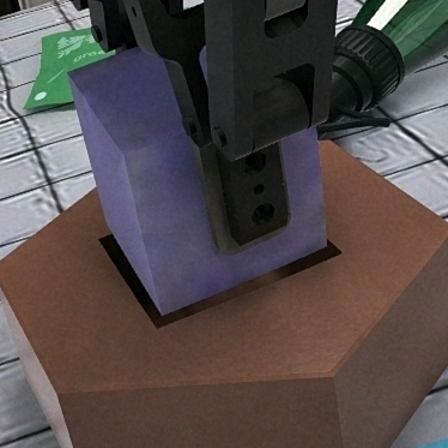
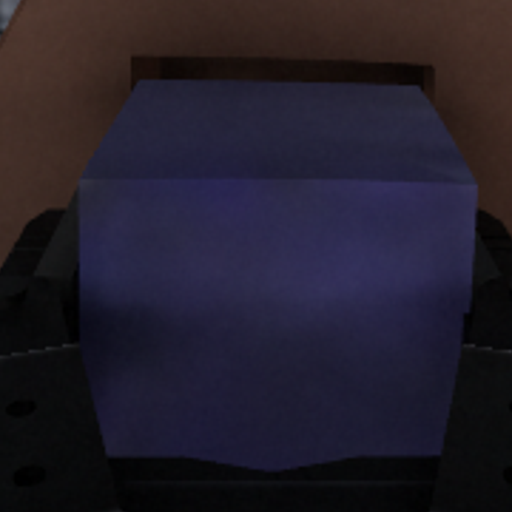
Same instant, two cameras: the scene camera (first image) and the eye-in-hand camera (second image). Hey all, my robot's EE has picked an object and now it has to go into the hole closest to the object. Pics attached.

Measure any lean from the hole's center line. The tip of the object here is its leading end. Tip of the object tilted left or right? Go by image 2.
Left
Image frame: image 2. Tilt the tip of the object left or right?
Right
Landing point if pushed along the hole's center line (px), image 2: (277, 212)
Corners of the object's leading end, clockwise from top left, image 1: (101, 224), (249, 164), (328, 246), (163, 316)
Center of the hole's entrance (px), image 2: (278, 212)
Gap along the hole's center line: 4 mm
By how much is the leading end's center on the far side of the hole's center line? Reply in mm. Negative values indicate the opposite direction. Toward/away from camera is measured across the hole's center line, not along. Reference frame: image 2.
0
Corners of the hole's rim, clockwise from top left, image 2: (130, 52), (436, 63), (421, 368), (132, 348)
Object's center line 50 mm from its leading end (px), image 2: (284, 374)
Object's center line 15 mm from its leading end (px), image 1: (202, 194)
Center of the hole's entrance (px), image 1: (212, 246)
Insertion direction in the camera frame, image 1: [0.19, 0.85, 0.49]
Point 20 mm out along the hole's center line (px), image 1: (200, 188)
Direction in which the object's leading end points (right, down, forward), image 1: [0.17, 0.79, 0.58]
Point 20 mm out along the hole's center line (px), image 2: (267, 255)
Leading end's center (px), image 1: (209, 234)
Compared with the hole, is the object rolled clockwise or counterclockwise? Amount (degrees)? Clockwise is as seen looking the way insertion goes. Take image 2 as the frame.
0°
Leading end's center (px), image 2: (275, 220)
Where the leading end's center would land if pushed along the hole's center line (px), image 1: (212, 246)
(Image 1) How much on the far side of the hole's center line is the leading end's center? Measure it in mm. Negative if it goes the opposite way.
0
